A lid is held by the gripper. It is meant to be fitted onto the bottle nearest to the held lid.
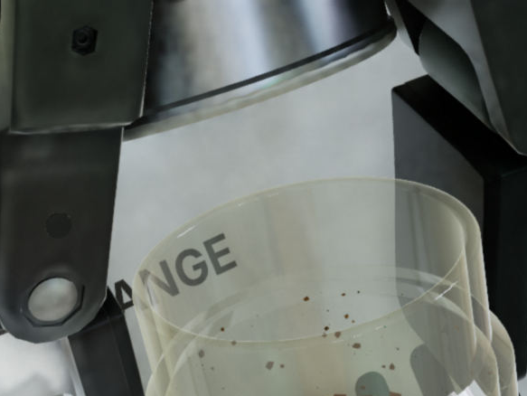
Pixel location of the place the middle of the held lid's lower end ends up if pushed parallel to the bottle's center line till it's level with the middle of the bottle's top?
[230, 195]
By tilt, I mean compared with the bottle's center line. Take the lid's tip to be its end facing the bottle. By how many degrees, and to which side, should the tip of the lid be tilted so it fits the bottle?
4.3° to the left
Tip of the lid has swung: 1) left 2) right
2
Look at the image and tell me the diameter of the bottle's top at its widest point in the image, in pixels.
350
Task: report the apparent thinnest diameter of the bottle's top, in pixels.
160
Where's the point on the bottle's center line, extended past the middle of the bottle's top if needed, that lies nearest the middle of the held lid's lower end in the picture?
[279, 139]
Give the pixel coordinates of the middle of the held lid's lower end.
[208, 92]
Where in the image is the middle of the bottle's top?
[300, 253]
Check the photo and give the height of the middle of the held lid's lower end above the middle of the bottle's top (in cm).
1.38
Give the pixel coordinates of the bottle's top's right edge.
[478, 216]
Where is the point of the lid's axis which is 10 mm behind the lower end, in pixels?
[184, 9]
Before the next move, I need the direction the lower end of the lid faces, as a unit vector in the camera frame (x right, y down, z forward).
[0.30, 0.91, 0.28]
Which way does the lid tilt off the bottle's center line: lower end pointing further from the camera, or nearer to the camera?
Nearer
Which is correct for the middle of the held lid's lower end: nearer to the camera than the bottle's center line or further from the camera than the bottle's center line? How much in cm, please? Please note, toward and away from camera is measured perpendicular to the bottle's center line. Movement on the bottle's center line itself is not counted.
1.92 cm further
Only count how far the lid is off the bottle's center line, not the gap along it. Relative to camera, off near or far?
Far
